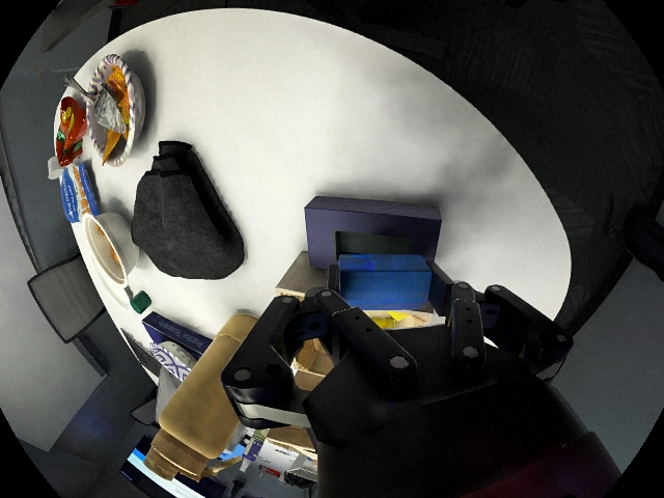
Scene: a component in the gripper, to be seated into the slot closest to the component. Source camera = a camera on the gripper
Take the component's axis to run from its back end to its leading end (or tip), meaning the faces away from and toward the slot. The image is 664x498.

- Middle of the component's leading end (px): [380, 272]
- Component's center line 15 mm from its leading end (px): [382, 282]
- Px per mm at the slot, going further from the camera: 1.0
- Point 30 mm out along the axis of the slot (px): [365, 272]
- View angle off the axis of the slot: 32.4°
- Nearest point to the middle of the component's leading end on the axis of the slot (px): [365, 269]
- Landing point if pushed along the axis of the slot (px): [384, 253]
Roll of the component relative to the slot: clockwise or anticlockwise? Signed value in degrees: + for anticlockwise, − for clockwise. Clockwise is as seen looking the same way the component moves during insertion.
0.6
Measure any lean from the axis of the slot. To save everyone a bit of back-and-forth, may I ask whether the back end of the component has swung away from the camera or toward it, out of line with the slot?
Toward
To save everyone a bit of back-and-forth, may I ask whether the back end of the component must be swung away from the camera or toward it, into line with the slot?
Away
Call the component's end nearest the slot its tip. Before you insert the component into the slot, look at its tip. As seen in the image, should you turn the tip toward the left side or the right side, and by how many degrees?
The right side, 11.3 degrees
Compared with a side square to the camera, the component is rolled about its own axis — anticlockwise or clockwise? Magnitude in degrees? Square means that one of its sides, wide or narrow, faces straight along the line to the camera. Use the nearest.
17.3° clockwise
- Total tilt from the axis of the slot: 17.6°
